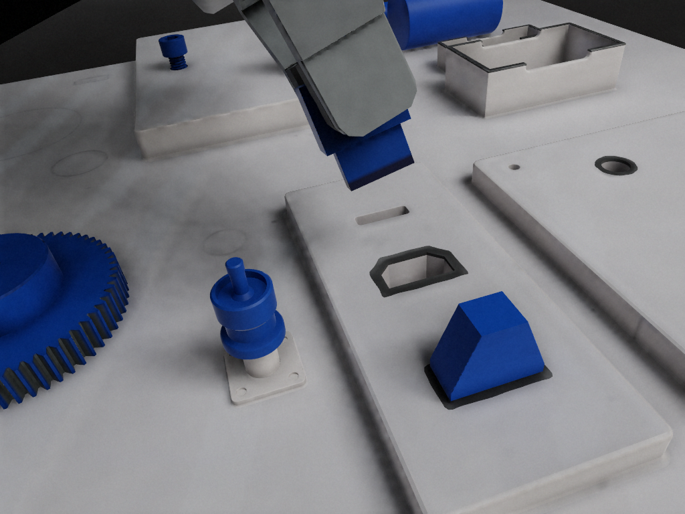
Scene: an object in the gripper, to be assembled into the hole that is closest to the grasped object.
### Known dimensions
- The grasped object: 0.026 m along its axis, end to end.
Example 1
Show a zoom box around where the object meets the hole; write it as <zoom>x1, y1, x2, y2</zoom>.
<zoom>280, 50, 520, 290</zoom>
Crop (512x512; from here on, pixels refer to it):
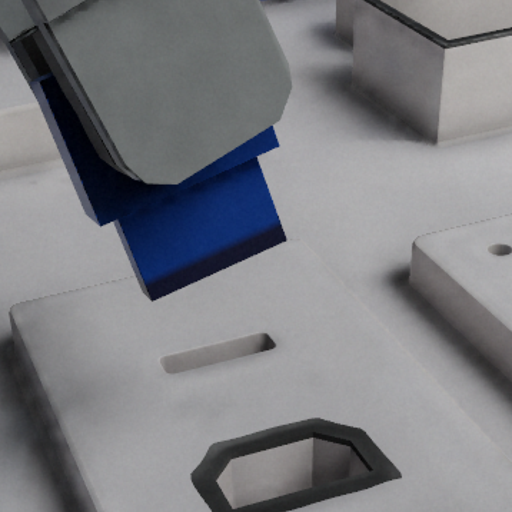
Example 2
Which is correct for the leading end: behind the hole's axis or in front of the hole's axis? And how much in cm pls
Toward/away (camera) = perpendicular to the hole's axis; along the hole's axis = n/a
behind, 0.42 cm
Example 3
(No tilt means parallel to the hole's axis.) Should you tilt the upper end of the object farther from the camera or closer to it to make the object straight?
closer
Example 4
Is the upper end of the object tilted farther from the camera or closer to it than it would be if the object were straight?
farther
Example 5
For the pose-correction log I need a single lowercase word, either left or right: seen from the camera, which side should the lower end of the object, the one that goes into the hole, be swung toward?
left
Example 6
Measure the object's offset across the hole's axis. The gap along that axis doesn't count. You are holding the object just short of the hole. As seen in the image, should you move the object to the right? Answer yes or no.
Yes
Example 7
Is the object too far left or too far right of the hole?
left
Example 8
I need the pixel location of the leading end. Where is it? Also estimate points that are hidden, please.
[211, 265]
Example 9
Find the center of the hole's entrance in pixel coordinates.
[288, 465]
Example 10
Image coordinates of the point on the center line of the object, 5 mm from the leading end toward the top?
[195, 224]
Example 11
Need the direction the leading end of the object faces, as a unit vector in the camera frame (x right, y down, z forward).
[0.38, 0.86, 0.34]
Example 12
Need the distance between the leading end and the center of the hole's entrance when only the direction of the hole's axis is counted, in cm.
2.63 cm
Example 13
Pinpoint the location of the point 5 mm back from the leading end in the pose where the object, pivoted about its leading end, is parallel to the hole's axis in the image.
[209, 225]
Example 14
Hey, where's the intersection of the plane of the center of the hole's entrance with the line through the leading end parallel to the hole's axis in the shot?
[220, 445]
